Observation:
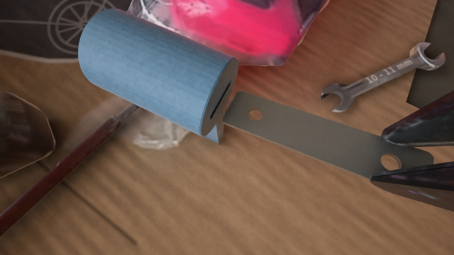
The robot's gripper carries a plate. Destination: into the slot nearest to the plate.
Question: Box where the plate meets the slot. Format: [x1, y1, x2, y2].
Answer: [150, 0, 400, 250]
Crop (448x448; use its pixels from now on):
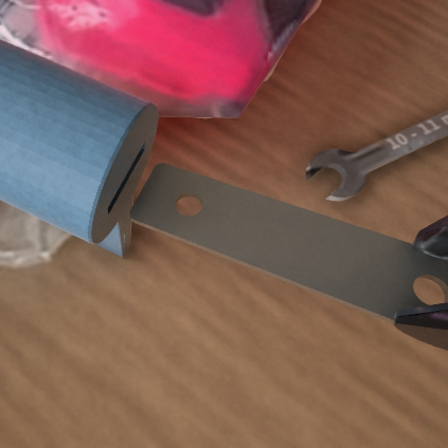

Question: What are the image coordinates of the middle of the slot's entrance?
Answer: (127, 177)

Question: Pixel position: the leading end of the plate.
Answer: (143, 189)

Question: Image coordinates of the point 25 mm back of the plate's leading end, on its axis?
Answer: (252, 228)

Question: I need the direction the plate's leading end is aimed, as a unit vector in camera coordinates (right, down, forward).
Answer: [-0.89, -0.35, 0.29]

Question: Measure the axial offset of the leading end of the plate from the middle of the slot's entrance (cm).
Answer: 0.40 cm

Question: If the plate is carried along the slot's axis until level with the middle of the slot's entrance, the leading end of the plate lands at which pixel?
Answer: (127, 182)

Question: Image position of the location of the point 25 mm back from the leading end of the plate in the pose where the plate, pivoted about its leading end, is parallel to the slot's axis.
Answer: (247, 236)

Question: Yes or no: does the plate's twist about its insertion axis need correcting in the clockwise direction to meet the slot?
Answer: No

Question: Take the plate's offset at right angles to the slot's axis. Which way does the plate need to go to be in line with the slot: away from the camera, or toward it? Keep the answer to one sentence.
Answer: It needs to go toward the camera.

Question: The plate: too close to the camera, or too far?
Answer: Too far

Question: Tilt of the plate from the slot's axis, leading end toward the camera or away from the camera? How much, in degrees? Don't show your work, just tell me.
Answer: away, 10°

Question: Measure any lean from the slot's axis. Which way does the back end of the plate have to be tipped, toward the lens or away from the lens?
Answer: Away from the lens

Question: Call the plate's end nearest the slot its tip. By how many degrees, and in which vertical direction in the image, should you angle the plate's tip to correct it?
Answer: 4° up

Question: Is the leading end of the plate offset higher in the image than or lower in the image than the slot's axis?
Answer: lower

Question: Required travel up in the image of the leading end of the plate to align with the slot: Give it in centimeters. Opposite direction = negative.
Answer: 0.10

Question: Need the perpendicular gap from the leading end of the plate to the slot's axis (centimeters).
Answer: 0.27 cm
